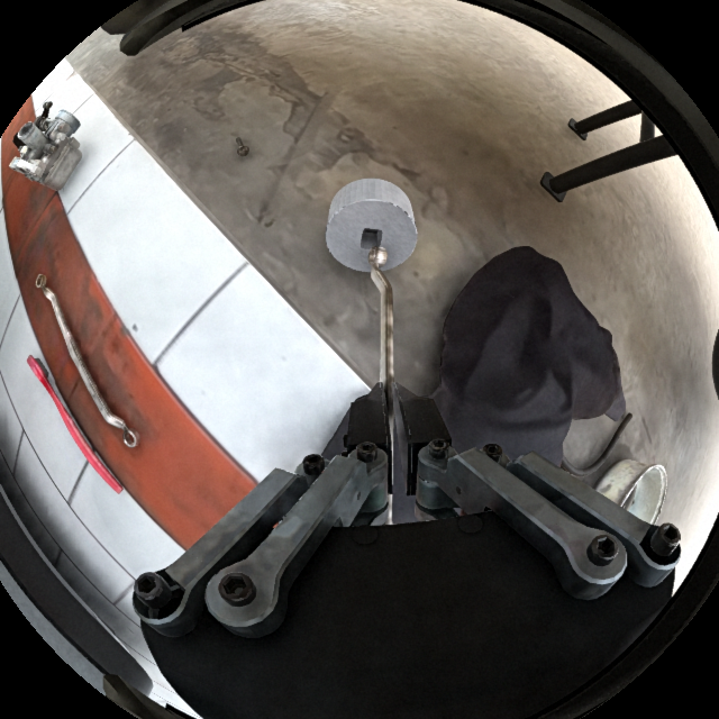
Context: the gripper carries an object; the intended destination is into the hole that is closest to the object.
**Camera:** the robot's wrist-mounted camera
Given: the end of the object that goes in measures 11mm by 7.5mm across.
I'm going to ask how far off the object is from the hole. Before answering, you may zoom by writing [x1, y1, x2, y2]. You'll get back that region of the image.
[330, 210, 450, 330]
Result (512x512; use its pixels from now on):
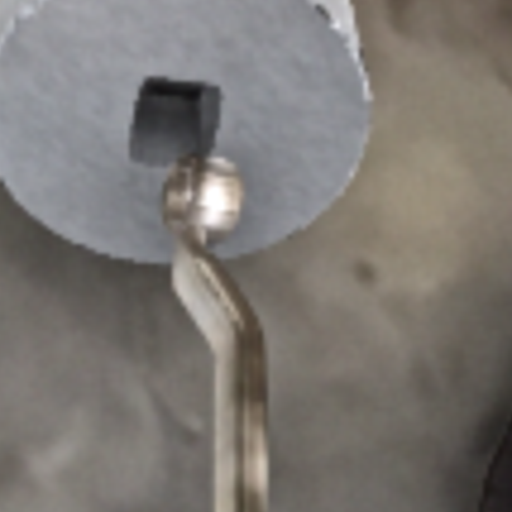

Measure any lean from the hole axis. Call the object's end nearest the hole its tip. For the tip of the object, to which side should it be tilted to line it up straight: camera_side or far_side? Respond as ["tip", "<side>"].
["tip", "far_side"]

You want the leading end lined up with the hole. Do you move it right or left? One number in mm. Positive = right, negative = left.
-3

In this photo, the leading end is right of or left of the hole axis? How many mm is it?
Right, 3 mm

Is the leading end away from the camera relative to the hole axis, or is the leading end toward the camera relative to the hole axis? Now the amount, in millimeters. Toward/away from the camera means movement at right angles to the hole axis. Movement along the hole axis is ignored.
0 mm

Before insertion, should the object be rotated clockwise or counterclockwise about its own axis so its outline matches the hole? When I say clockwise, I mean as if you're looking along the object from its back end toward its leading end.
Counterclockwise

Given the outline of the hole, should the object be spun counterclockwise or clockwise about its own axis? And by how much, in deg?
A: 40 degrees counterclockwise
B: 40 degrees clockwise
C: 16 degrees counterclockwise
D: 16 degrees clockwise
C

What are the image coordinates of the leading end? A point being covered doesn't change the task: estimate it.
(197, 162)

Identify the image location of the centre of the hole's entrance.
(174, 125)

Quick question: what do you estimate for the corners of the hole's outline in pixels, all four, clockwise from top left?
(139, 75), (227, 86), (207, 172), (125, 162)

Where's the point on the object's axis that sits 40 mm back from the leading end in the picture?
(204, 442)

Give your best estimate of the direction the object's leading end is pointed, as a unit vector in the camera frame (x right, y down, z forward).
[0.01, -0.97, 0.25]

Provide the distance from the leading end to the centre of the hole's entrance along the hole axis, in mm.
9 mm

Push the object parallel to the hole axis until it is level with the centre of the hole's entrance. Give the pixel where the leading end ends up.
(196, 123)

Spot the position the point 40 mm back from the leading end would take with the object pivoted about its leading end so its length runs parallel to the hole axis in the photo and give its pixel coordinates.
(205, 389)
